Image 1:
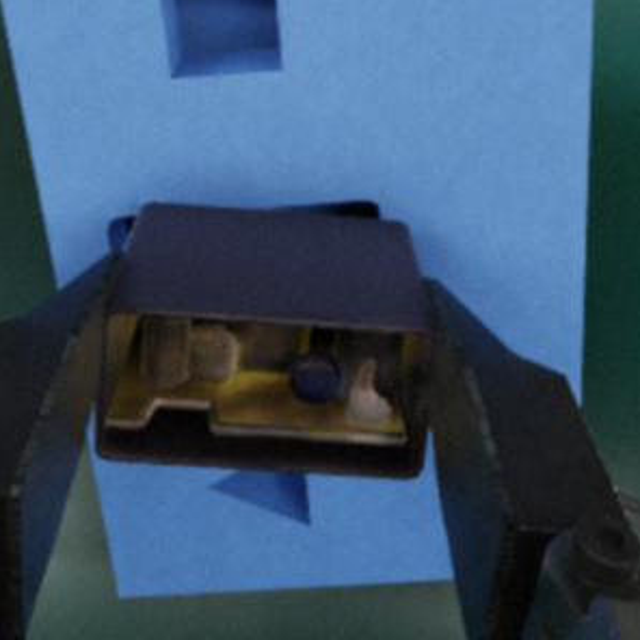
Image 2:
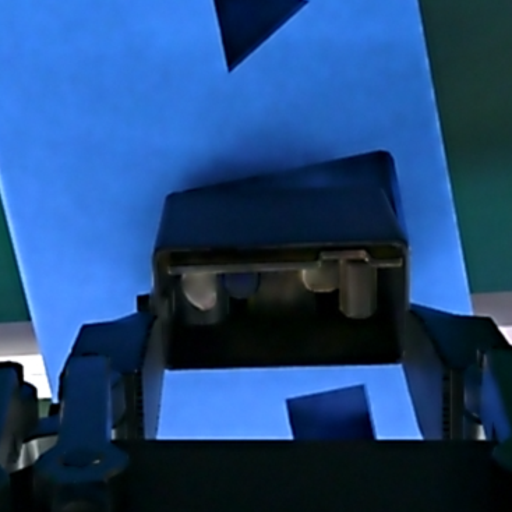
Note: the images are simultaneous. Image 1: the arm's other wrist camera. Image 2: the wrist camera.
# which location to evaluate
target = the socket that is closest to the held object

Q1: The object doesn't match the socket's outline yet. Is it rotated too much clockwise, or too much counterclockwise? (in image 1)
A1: It's rotated too much clockwise.

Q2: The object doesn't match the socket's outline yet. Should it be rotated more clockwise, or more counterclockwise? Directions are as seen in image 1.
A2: It should be rotated more counterclockwise.

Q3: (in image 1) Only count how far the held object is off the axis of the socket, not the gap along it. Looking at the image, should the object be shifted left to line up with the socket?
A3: Yes

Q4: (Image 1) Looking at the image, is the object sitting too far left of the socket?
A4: No

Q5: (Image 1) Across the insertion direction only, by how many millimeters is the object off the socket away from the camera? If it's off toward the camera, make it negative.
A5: -2.4 mm

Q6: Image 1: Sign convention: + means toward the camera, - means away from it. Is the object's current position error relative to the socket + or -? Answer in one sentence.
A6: The error is +.

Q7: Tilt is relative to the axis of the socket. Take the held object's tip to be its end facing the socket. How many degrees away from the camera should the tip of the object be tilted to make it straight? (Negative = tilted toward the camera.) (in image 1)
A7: -4°

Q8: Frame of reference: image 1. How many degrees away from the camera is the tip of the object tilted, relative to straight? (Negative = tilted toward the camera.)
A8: 4°

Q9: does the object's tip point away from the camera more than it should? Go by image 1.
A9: yes
